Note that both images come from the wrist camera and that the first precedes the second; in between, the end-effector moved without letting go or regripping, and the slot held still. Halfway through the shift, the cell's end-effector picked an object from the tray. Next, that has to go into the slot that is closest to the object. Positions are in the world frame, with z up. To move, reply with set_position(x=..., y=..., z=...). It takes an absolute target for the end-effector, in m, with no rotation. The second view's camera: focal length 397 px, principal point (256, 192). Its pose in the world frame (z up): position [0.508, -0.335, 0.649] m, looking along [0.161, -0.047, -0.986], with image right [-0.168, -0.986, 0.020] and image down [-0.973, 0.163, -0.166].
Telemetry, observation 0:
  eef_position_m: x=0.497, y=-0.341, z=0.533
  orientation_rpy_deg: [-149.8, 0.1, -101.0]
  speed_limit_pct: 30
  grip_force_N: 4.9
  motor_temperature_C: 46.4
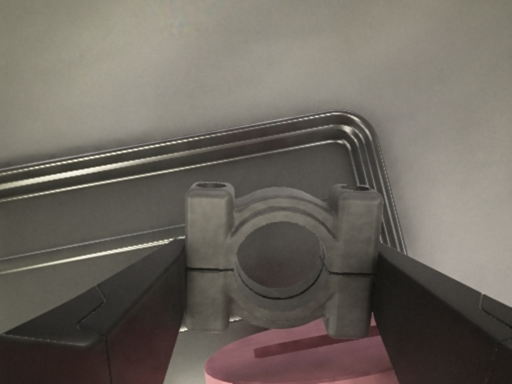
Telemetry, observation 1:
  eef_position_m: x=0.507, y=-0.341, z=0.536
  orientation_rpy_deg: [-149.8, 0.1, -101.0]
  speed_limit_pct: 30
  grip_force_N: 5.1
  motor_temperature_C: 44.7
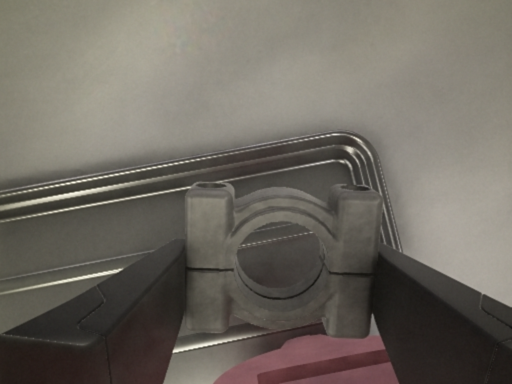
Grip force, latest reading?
5.1 N

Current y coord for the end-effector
-0.341 m
